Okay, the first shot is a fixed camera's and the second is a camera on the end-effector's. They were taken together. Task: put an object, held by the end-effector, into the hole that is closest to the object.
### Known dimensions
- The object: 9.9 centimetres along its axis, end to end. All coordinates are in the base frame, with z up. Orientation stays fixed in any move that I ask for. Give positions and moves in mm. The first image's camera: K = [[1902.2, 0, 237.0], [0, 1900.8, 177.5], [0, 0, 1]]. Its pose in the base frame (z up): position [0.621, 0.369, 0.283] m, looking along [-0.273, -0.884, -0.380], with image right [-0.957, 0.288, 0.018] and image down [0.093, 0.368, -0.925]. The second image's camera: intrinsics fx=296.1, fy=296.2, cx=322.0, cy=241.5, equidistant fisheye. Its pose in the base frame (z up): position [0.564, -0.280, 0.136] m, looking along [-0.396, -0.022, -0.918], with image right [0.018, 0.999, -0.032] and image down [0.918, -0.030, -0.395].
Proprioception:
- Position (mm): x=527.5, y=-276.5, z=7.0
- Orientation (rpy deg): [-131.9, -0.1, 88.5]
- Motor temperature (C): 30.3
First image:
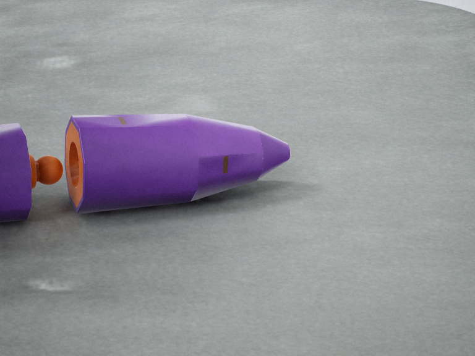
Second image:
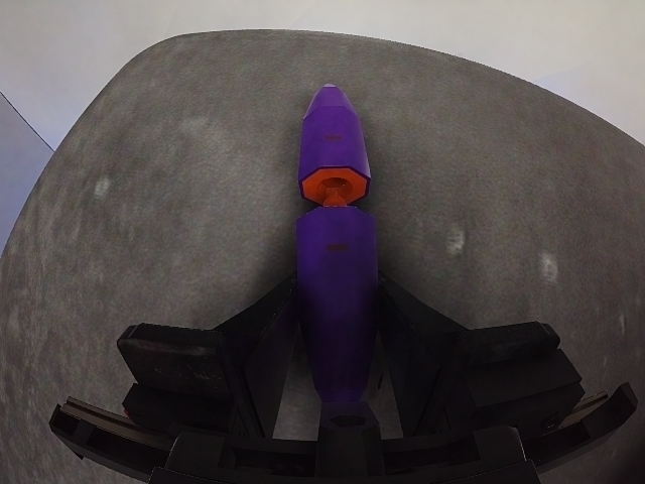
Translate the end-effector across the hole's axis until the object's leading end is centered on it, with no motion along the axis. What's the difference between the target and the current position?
x=0.0, y=0.3, z=1.6
